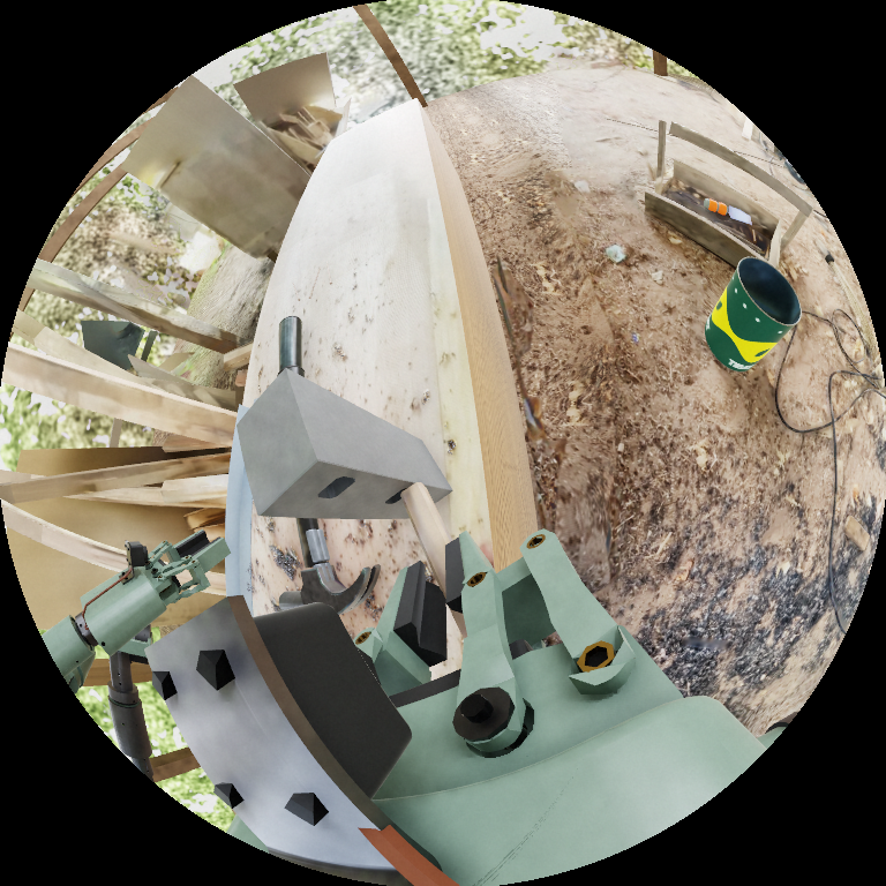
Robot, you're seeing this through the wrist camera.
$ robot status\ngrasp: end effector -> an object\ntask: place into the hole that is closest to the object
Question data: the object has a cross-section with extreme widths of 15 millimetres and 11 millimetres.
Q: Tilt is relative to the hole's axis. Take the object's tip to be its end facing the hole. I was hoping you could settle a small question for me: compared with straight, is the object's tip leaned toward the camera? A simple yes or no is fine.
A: No

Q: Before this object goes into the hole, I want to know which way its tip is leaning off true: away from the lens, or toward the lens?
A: Away from the lens

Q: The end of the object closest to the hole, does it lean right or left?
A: It leans right.

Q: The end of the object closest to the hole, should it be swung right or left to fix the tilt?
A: It should be swung left.

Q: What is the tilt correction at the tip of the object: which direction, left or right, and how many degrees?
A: Left, 4.8°

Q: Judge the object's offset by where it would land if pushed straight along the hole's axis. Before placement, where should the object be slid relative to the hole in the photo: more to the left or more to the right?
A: It should be slid more to the left.

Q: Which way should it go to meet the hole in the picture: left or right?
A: Left

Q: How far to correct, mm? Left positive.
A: 9.2 mm

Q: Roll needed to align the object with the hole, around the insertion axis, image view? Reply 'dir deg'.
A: ccw 8.8
